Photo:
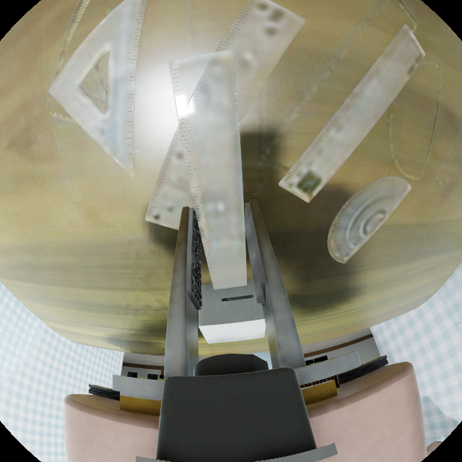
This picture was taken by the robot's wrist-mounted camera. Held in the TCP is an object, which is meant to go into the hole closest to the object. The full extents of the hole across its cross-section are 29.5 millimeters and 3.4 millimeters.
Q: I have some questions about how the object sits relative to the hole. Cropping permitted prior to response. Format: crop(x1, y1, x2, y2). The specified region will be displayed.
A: crop(130, 160, 300, 330)
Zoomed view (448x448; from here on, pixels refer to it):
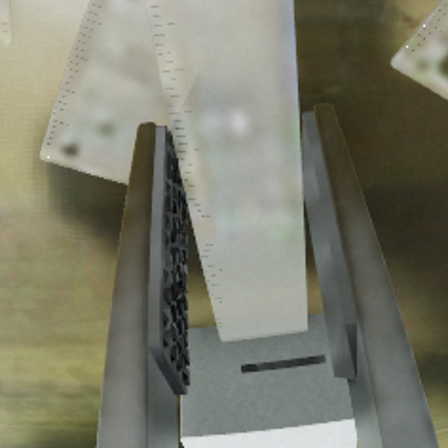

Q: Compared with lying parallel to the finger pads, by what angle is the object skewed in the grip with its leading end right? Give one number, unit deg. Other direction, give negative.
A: 1

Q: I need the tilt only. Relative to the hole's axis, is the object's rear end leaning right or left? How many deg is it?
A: right, 1°

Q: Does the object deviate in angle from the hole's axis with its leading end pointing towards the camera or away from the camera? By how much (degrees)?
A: 0°

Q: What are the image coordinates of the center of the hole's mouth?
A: [283, 364]

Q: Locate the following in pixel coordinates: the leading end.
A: [264, 336]

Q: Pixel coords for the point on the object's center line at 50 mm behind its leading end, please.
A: [248, 223]

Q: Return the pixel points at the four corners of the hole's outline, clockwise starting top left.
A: [240, 365], [325, 354], [326, 362], [241, 373]

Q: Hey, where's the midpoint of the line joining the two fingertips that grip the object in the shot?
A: [239, 155]

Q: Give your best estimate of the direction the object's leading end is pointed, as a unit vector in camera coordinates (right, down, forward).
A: [0.08, 0.76, 0.65]

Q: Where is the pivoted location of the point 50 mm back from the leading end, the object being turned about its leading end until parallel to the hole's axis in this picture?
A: [246, 224]

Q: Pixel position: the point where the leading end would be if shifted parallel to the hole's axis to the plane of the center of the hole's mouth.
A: [268, 366]

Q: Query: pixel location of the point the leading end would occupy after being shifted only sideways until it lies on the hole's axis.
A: [280, 333]

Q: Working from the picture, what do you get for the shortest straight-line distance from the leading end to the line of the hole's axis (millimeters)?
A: 5 mm
